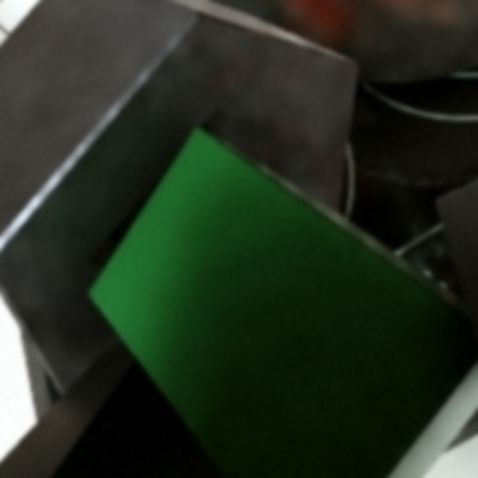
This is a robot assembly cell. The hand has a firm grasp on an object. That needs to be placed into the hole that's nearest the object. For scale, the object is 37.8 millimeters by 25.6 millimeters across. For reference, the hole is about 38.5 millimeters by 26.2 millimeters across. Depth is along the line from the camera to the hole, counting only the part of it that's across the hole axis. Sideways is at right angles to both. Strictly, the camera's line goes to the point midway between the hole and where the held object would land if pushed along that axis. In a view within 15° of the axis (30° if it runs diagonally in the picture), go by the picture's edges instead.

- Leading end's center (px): (224, 239)
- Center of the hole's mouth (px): (219, 234)
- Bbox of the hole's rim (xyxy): [86, 106, 307, 321]
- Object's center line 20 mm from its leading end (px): (319, 323)
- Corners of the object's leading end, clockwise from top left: (196, 123), (320, 201), (242, 313), (85, 293)
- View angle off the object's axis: 56.4°
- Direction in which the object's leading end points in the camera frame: [-0.64, -0.51, 0.58]
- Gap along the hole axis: 0.0025 m
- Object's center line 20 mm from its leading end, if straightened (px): (320, 322)
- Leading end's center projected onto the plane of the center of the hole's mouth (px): (214, 230)
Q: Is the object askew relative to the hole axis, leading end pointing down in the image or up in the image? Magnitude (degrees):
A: 0.6° up
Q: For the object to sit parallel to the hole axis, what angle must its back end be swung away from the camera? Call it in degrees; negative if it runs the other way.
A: 0.3
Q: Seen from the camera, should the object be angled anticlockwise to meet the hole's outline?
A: No
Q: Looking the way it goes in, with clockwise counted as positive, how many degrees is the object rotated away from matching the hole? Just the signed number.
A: -10.9
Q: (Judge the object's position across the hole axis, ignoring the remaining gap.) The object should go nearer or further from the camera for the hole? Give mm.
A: Further, 1.9 mm.
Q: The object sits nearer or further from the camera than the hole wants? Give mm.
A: Nearer, 1.9 mm.
